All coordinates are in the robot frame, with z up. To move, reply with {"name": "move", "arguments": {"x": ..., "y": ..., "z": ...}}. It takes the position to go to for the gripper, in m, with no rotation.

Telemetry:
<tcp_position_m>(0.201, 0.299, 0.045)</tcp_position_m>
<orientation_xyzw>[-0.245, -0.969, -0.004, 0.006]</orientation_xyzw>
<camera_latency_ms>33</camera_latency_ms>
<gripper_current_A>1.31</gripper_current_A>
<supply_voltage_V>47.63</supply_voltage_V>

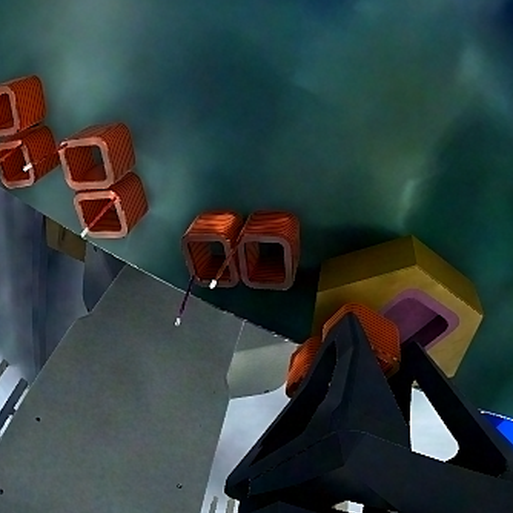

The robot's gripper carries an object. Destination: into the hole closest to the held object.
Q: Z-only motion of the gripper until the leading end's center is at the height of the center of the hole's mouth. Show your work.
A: Now at (0.201, 0.299, 0.045)
Move by (0.000, 0.000, -0.008)
x: 0.201 + 0.000 = 0.201
y: 0.299 + 0.000 = 0.299
z: 0.045 - 0.008 = 0.037
Answer: {"name": "move", "arguments": {"x": 0.201, "y": 0.299, "z": 0.037}}
